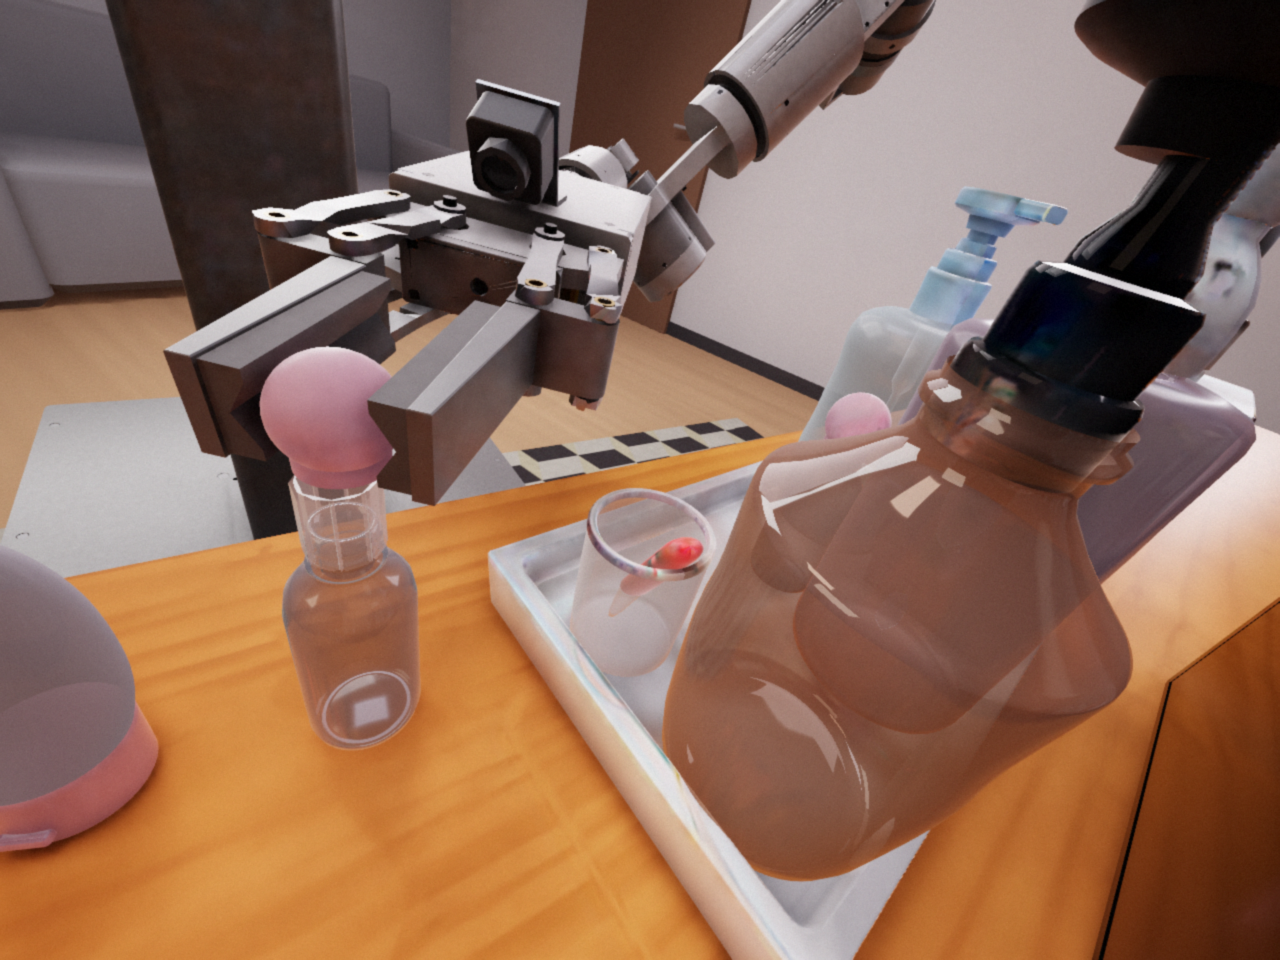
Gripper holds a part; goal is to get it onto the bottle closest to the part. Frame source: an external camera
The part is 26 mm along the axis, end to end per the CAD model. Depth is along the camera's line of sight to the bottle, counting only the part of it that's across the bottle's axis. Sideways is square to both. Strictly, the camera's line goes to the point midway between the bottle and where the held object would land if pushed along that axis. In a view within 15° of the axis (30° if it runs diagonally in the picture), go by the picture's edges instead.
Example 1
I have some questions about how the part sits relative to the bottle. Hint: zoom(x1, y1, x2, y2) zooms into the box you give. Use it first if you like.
zoom(210, 360, 480, 630)
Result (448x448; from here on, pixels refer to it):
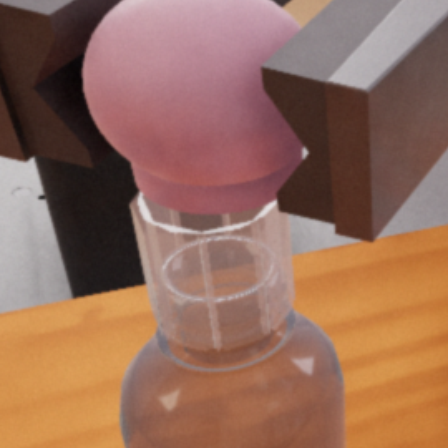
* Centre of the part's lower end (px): (222, 170)
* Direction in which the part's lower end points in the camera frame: [-0.23, 0.79, 0.57]
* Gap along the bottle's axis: 6.2 mm
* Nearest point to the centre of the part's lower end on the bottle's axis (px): (205, 158)
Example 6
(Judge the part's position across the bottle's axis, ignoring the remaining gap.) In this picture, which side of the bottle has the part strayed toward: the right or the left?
It has strayed toward the right.
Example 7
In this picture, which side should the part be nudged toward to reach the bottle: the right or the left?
It should be nudged toward the left.
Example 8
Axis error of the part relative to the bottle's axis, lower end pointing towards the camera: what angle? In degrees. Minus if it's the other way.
-1
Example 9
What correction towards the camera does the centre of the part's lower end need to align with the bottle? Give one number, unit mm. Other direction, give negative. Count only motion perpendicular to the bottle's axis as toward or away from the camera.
-3.1
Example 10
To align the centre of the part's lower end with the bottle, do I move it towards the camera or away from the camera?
Away
